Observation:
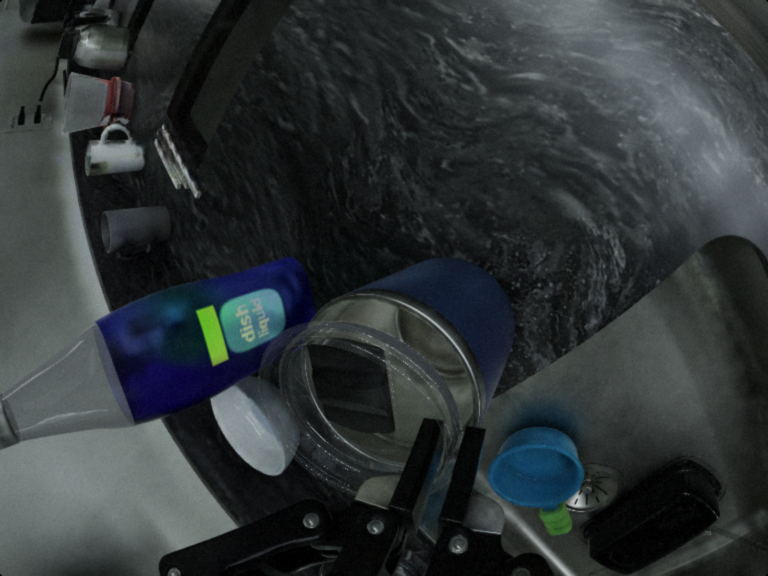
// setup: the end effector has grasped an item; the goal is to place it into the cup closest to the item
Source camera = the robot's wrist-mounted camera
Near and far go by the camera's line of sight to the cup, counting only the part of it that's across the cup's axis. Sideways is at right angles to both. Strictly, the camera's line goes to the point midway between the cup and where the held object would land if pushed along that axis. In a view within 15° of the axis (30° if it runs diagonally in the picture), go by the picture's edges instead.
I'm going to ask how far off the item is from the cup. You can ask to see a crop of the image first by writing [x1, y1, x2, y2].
[160, 200, 500, 540]
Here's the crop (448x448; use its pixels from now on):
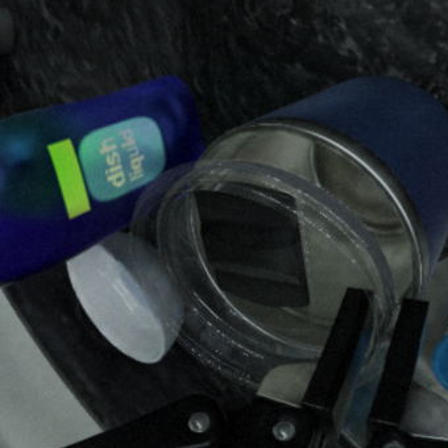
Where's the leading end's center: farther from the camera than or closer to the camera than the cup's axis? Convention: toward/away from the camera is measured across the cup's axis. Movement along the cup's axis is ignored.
Farther
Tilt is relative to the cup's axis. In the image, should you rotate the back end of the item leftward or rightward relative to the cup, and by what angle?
Leftward, 8°
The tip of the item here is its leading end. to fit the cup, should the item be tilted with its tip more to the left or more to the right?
right
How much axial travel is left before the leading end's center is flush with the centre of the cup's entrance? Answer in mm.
6.8 mm
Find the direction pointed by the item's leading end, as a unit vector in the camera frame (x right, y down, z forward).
[0.38, -0.32, 0.87]
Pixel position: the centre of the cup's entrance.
[287, 255]
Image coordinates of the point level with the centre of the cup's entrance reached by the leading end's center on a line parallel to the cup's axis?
[281, 261]
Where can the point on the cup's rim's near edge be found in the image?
[367, 176]
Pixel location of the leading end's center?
[270, 271]
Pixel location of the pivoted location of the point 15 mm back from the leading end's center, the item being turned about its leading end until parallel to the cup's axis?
[243, 296]
